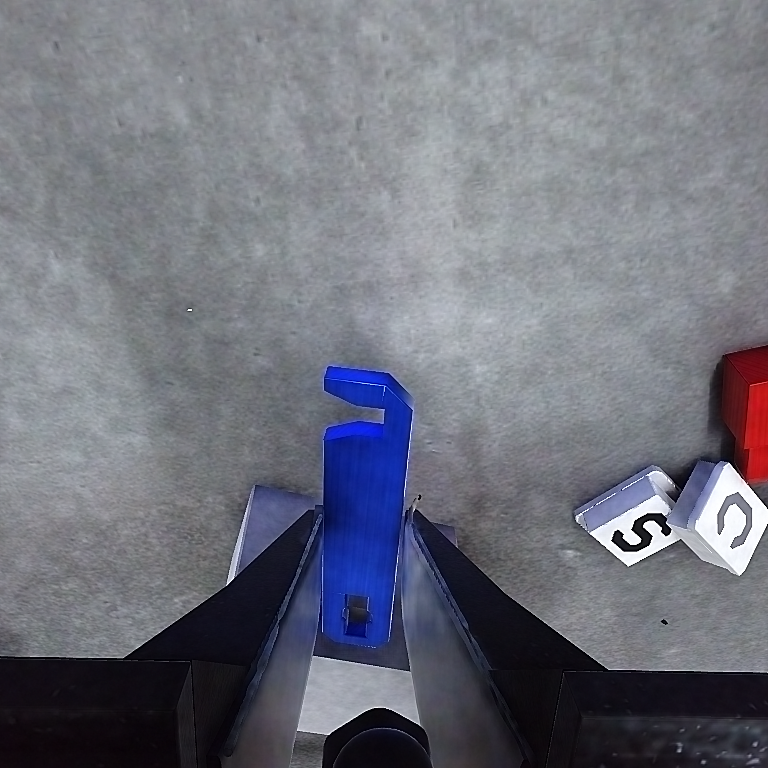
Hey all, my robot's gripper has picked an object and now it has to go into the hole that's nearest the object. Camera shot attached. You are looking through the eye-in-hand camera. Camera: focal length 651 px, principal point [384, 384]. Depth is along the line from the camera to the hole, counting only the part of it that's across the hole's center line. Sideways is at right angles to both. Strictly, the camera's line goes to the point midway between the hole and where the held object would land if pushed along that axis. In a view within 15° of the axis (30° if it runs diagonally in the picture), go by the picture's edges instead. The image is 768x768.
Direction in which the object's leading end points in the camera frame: [-0.06, 0.82, 0.58]
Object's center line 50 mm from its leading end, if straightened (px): [427, 498]
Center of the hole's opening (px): [351, 616]

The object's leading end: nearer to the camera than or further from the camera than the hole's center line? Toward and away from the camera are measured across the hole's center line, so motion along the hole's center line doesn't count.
Nearer

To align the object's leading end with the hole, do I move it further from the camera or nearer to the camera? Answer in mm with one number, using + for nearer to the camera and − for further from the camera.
-9.7
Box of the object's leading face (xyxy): [328, 626, 383, 649]

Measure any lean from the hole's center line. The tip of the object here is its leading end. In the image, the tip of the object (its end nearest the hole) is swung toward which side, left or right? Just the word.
right

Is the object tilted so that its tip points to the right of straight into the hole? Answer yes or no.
yes
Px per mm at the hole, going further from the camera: 3.2

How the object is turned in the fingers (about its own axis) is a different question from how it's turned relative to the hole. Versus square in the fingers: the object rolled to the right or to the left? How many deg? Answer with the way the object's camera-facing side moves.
Left, 8°
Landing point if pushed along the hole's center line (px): [348, 652]
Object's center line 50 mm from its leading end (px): [364, 488]
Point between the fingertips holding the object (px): [361, 532]

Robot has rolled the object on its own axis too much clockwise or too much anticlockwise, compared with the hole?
clockwise

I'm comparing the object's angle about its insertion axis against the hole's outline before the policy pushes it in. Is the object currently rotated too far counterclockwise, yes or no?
No.
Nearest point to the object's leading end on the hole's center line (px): [358, 601]
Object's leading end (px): [356, 637]
